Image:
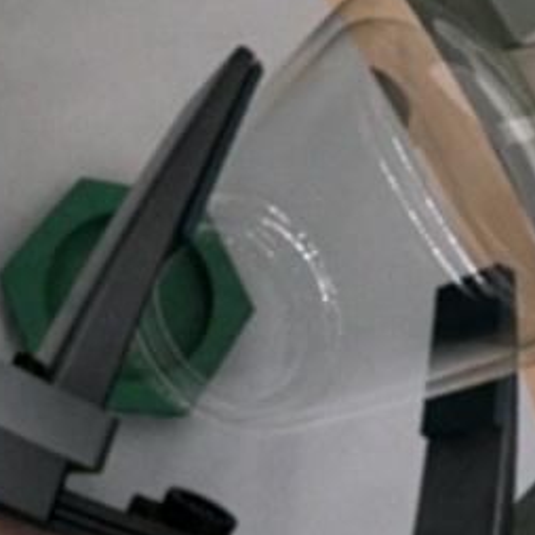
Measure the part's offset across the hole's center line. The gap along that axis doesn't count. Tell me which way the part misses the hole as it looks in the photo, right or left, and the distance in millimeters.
Right, 19.0 millimeters
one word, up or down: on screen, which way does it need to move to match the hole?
up
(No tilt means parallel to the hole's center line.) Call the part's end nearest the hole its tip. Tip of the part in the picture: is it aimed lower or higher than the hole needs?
lower
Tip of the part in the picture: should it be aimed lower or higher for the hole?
higher
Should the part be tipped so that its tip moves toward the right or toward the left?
Its tip should move toward the right.
